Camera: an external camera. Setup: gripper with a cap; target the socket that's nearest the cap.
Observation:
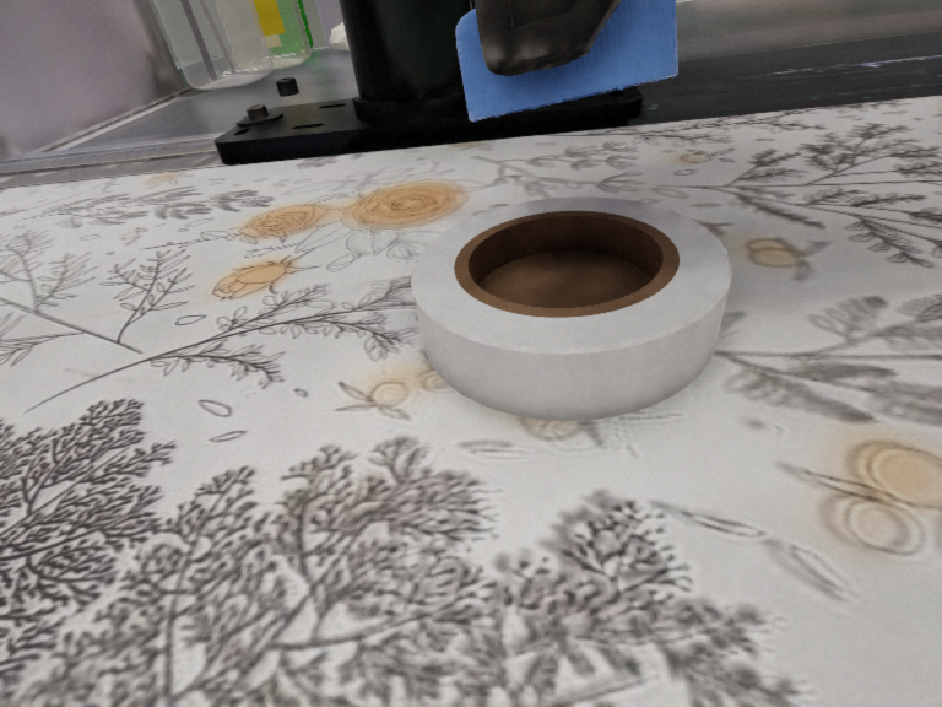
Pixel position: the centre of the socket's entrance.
(562, 255)
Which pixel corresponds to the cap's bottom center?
(569, 101)
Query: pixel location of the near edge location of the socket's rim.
(561, 308)
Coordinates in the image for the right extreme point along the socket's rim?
(662, 251)
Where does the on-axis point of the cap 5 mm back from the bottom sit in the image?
(565, 66)
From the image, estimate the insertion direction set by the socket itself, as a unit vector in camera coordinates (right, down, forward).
[0.12, 0.78, 0.61]
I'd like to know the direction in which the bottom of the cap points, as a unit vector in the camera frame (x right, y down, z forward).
[0.20, 0.89, 0.40]
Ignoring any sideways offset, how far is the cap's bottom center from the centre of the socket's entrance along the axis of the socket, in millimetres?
26.0 mm
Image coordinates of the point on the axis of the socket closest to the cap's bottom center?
(561, 106)
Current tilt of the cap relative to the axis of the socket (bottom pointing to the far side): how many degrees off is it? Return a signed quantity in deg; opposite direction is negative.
-12.9
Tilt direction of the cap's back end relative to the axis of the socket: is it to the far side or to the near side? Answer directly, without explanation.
Far side
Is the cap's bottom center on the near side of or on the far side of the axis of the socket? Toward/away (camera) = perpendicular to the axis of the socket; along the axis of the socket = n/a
Far side
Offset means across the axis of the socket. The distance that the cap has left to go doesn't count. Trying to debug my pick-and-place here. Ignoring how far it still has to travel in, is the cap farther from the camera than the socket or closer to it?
Farther
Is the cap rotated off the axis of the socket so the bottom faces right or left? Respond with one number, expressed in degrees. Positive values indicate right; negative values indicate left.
+6.6
